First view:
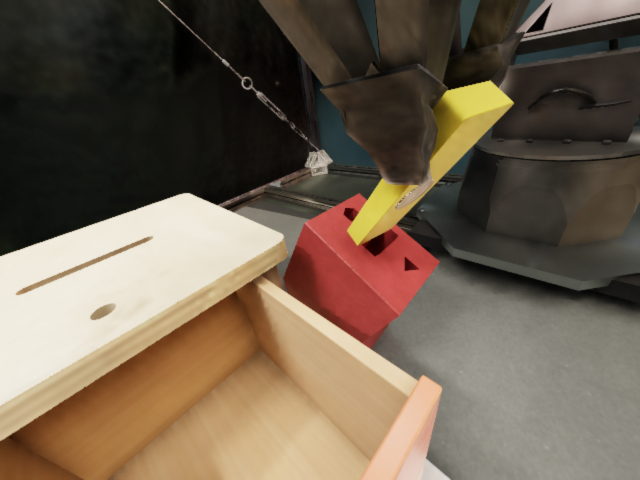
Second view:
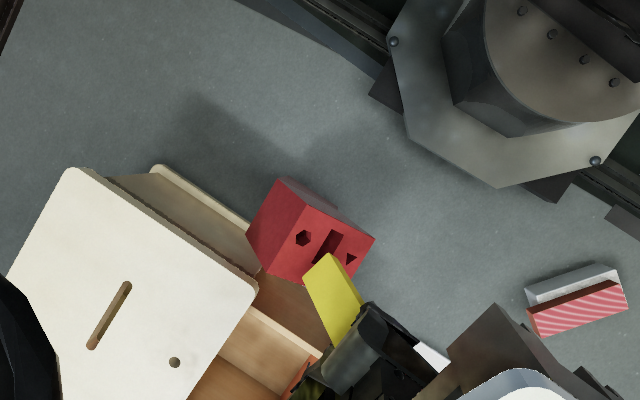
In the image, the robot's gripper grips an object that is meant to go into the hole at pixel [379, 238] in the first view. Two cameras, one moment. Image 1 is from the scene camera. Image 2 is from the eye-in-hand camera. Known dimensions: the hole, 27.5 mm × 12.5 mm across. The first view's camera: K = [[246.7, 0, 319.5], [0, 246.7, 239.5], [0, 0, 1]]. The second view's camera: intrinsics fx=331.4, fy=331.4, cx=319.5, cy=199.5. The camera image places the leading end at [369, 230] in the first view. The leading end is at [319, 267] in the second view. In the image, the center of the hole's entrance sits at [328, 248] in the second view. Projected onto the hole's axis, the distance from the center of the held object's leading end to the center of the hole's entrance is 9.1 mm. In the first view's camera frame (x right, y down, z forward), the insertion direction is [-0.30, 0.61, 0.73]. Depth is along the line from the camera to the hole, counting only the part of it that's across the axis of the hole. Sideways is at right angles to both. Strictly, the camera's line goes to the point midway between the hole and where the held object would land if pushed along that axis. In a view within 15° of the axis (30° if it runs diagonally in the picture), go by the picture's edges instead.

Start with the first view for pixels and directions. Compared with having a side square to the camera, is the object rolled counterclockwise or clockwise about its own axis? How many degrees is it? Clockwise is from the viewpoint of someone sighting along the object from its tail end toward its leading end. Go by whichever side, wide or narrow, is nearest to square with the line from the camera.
clockwise, 19 degrees

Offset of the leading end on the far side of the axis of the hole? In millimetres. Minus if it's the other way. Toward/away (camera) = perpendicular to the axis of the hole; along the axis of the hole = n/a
-10.3

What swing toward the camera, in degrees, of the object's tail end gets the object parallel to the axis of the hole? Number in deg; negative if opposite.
-13

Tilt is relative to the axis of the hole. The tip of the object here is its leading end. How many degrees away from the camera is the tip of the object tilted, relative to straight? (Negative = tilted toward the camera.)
13°

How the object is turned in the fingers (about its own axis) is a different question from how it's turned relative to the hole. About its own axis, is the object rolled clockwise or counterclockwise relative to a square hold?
clockwise

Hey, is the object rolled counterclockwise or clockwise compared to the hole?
clockwise

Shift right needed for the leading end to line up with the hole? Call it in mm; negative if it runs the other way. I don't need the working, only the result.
7.4
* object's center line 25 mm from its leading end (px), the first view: [391, 203]
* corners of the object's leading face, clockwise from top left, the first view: [345, 232], [380, 215], [391, 228], [356, 247]
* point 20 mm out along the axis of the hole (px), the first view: [398, 215]
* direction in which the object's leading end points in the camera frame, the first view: [-0.22, 0.44, 0.87]
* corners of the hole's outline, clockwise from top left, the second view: [331, 228], [344, 235], [324, 268], [310, 262]
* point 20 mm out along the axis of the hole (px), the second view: [341, 263]
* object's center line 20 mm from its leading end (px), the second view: [331, 289]
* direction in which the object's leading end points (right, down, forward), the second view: [-0.38, -0.53, 0.76]
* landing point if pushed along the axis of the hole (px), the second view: [313, 260]
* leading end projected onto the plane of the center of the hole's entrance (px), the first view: [362, 240]
